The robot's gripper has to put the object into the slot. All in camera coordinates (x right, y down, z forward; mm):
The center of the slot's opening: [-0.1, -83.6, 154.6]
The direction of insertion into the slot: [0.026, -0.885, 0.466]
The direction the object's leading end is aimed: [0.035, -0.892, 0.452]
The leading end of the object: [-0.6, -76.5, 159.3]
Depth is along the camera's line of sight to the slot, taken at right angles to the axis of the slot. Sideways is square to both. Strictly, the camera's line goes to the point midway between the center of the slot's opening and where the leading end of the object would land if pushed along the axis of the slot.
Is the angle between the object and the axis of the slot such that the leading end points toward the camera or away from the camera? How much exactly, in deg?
Toward, 1°

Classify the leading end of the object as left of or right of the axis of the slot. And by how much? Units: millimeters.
0.0 mm

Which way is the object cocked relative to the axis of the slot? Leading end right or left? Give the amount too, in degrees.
0°

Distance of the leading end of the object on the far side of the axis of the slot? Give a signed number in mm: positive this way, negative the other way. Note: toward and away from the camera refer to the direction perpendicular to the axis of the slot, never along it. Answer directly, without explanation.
7.5
